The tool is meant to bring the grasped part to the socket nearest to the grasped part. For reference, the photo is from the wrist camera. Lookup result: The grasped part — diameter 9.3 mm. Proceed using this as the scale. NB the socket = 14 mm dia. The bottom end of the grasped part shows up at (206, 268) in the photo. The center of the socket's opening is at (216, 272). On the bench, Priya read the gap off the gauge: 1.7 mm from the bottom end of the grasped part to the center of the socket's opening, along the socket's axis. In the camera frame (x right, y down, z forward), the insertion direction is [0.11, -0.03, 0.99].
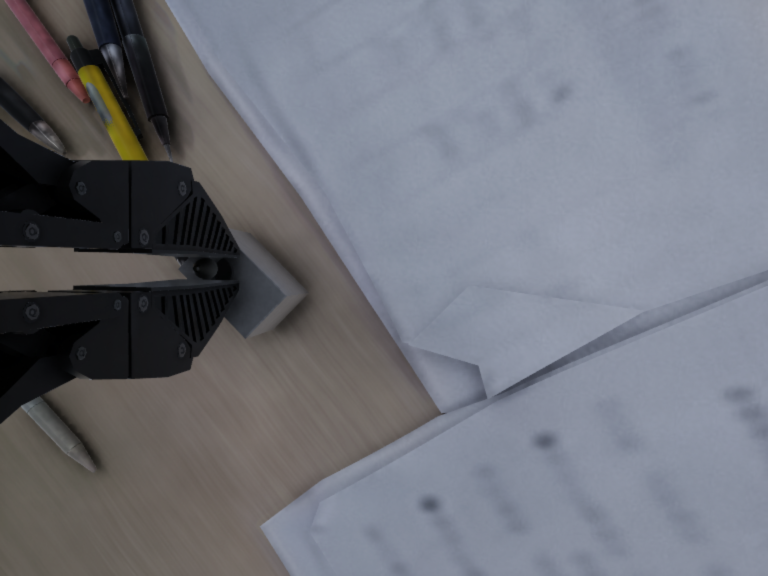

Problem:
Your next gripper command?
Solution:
Swing the grasped part's rear end 16 deg away from the camera, pivoting on its leading end. Move the grasped part 3.6 mm towards the camera. Then slide it straight in.
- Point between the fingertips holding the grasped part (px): (207, 268)
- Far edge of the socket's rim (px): (200, 271)
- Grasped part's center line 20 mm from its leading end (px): (196, 268)
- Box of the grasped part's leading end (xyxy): [195, 257, 217, 279]
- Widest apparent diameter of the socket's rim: 32 px
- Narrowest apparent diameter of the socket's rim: 30 px
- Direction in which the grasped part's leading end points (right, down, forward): [-0.17, -0.04, 0.98]
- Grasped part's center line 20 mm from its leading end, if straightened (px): (181, 268)
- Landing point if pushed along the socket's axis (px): (208, 268)
